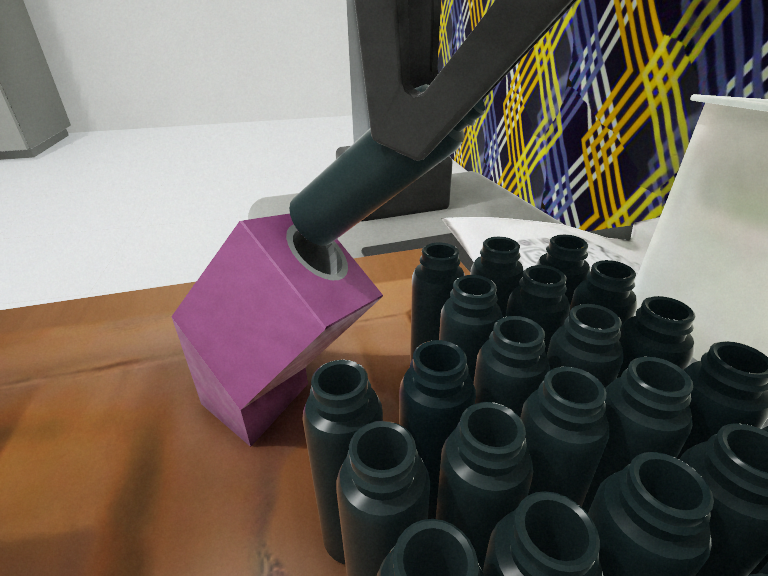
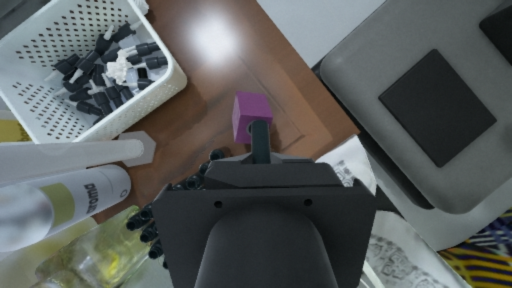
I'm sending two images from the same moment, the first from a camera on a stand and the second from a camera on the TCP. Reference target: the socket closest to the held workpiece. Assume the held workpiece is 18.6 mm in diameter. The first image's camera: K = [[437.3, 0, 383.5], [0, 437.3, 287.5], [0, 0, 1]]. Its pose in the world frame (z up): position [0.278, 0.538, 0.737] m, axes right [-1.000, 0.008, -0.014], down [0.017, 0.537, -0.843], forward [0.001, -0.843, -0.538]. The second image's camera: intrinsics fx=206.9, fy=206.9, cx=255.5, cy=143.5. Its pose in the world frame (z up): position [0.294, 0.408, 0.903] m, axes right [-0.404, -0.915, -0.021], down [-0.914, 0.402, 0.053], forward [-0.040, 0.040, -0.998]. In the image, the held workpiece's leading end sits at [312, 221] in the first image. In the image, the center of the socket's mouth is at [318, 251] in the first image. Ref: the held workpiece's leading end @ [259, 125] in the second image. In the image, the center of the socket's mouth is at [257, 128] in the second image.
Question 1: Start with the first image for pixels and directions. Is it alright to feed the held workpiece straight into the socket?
Not yet. Tilt the held workpiece's rear end 9 degrees left and 9 degrees away from the camera, pivoting on its leading end. Shift the held workpiece 7.9 mm right and 3.4 mm toward the camera. Then slide it straight in.

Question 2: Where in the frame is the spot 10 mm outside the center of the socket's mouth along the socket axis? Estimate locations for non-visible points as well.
[336, 231]

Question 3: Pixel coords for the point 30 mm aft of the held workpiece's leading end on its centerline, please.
[375, 169]

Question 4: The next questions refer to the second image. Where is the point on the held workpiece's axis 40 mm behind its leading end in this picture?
[261, 155]

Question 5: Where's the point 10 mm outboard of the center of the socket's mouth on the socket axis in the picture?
[258, 134]

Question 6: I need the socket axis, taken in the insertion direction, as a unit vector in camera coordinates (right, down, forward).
[-0.15, -0.67, 0.72]

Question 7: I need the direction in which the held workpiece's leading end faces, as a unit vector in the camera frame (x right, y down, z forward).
[-0.02, -0.79, 0.61]

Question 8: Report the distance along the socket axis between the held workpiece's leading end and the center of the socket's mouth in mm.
5.0 mm

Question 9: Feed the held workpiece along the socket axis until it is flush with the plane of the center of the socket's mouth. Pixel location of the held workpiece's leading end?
[259, 122]

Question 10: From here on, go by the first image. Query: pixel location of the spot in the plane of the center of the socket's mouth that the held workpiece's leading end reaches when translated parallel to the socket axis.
[303, 231]

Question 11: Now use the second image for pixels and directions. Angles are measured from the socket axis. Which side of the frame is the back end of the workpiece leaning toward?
Left

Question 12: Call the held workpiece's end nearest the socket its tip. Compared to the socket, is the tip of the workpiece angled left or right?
Right.

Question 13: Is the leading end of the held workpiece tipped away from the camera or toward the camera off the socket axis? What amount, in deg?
toward, 8 degrees

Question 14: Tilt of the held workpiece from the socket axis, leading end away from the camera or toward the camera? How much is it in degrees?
toward, 8 degrees
